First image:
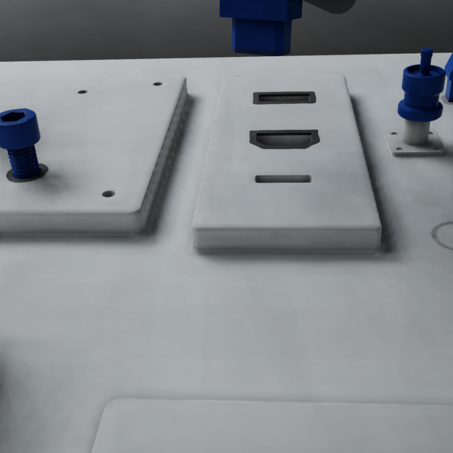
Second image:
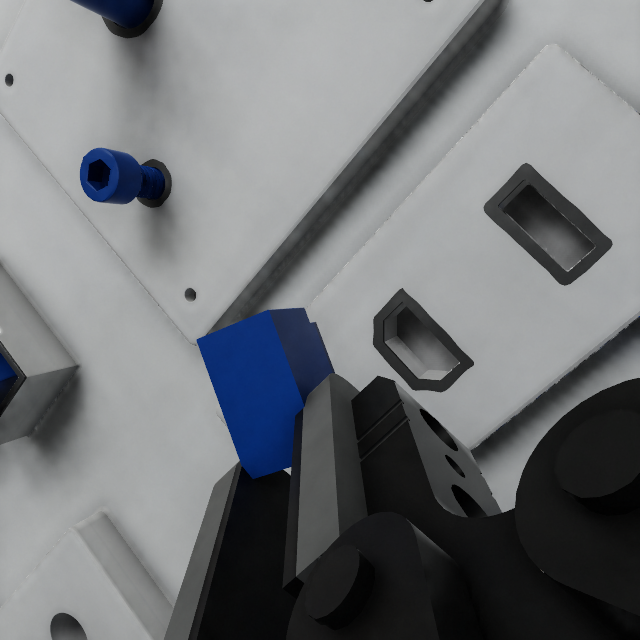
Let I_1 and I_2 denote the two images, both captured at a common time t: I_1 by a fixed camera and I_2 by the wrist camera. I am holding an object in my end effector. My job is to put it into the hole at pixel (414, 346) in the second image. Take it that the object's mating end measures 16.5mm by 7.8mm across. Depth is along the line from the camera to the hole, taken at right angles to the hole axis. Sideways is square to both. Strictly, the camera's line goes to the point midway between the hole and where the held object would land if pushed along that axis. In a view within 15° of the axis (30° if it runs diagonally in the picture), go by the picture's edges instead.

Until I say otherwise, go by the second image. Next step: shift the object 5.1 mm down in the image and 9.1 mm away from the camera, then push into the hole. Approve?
Not yet. That move goes the wrong way. Tilt the object's tail end 9.5° away from the camera, pivoting on its leading end. Twist it 22.4° counterclockwise, as seen from its tail end. Shift the object 5.1 mm down in the image and 9.1 mm toward the camera. Then slide it straight in.

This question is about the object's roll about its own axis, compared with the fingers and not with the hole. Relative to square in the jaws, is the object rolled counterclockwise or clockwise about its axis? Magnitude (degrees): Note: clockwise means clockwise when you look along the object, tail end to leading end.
Clockwise, 22.6°
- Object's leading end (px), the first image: (259, 52)
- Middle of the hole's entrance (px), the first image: (283, 139)
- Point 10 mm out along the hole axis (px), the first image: (283, 110)
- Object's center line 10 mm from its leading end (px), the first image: (260, 17)
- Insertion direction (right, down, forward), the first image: [0.04, 0.85, 0.53]
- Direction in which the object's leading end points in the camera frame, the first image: [-0.01, 0.92, 0.40]
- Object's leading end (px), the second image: (312, 371)
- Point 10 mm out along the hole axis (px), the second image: (401, 353)
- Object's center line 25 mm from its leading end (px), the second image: (259, 395)
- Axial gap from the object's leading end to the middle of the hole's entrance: 31.5 mm
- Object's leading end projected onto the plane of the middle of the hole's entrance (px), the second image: (370, 344)
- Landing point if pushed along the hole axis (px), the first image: (261, 149)
